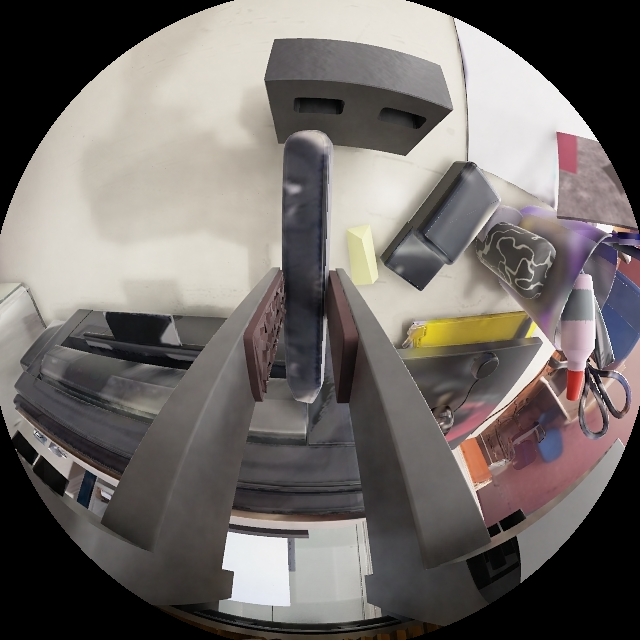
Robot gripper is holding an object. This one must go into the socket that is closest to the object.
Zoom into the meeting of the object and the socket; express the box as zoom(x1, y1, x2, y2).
zoom(190, 30, 460, 300)
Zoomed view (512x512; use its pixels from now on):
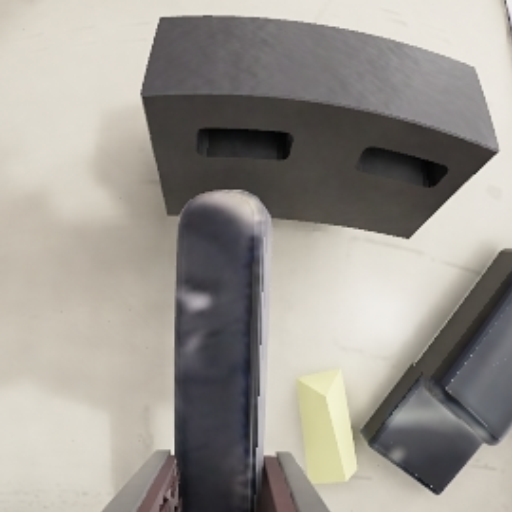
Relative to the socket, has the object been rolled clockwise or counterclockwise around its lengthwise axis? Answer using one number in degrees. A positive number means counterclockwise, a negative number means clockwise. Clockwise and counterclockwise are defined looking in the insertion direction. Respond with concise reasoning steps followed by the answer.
Across its leading end, its midline runs from (197, 197) to (256, 193)
Matched to the socket, that would run from (195, 194) to (257, 196)
So it's rolled about 17° counterclockwise
Answer: 17
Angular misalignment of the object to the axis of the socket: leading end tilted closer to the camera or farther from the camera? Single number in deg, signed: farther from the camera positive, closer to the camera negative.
-12
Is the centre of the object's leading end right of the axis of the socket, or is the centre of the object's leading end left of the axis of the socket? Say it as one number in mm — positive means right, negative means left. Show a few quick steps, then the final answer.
Leading end at (226, 195), socket at (243, 143)
Gap along the axis ≈ 12.3 mm
Pushed straight in, it lands at (229, 152)
Its miss has a component of 14.0 px left
Scale that way ≈ 4.87 px/mm
Offset = 14.0 / 4.87 = 2.9 mm
Answer: -2.9
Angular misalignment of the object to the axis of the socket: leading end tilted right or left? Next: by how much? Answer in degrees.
1° left
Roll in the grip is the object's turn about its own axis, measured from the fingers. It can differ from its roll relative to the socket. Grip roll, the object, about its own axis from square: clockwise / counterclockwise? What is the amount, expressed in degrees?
15° counterclockwise
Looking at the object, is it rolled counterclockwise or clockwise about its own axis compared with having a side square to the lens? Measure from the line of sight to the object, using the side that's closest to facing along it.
counterclockwise
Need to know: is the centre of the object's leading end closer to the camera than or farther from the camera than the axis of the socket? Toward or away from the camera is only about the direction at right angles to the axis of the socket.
farther
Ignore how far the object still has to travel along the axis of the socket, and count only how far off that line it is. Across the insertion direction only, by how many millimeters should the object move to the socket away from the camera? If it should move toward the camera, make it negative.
-3.4 mm
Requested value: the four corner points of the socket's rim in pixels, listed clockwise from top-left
(194, 127), (295, 133), (287, 161), (196, 156)
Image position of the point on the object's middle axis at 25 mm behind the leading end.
(222, 307)
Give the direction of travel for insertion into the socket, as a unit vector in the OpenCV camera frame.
[0.03, -0.97, -0.22]
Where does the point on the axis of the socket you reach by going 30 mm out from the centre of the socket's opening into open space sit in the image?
(238, 260)
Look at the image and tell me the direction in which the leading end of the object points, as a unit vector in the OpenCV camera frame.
[0.03, -0.91, -0.42]
